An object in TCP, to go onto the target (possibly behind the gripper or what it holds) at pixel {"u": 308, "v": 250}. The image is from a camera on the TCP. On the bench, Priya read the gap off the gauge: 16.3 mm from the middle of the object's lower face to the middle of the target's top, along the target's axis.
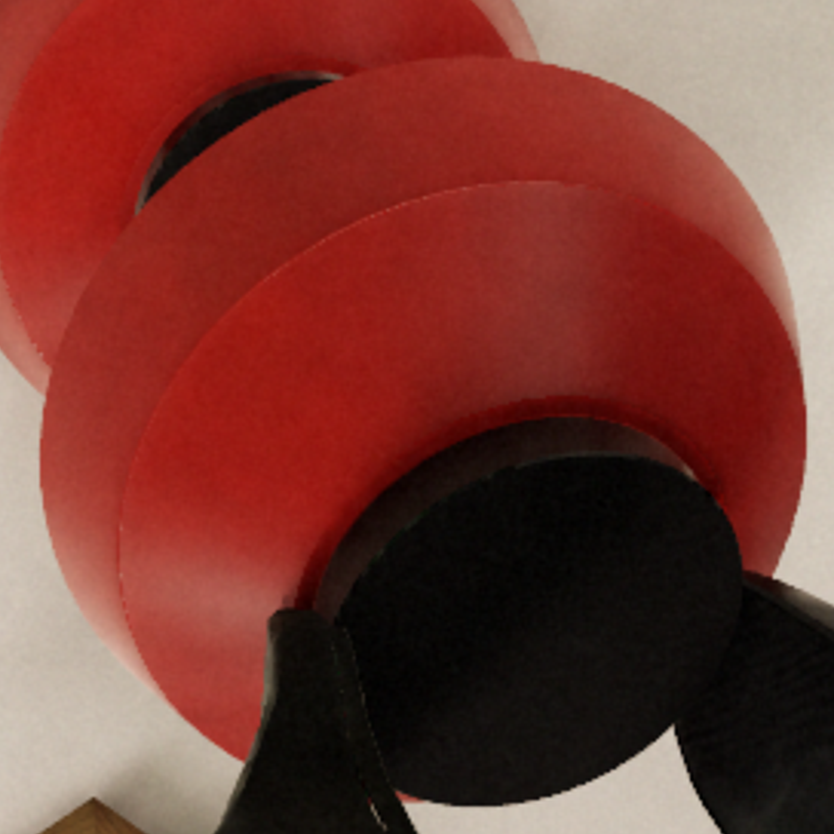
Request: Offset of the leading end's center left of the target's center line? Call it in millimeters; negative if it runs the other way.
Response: -16.9
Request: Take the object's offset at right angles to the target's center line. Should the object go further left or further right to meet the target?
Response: left
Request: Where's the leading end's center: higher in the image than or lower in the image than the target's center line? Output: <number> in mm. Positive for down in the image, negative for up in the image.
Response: 24.2
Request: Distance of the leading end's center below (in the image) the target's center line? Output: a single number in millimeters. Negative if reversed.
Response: 24.2
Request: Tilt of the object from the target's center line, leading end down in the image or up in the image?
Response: up
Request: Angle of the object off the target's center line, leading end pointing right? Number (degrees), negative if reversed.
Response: 2.0
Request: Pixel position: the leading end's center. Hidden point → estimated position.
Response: (447, 463)
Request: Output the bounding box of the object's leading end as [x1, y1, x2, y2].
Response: [39, 57, 798, 761]
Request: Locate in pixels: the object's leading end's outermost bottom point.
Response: (399, 760)
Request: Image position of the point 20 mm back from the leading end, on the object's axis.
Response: (490, 545)
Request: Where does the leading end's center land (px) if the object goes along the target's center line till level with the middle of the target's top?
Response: (414, 412)
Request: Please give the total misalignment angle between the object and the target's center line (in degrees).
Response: 2.9
